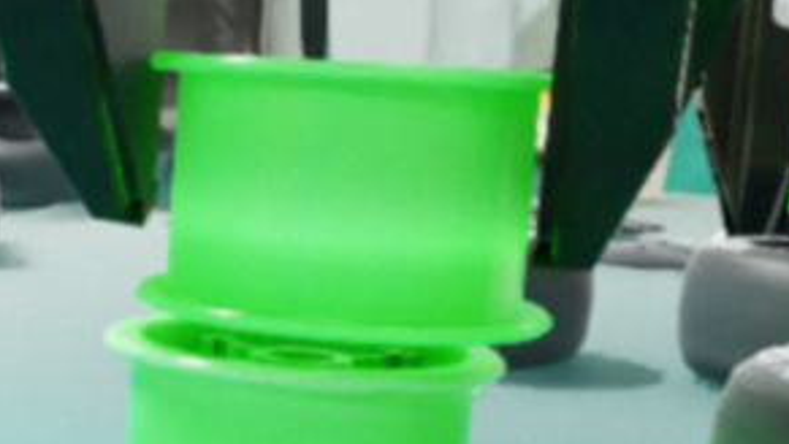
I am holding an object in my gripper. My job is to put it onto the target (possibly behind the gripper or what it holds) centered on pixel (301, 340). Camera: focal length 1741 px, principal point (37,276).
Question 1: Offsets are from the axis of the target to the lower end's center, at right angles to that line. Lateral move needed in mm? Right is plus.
-3 mm
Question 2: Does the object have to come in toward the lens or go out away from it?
out
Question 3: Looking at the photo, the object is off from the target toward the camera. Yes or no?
Yes
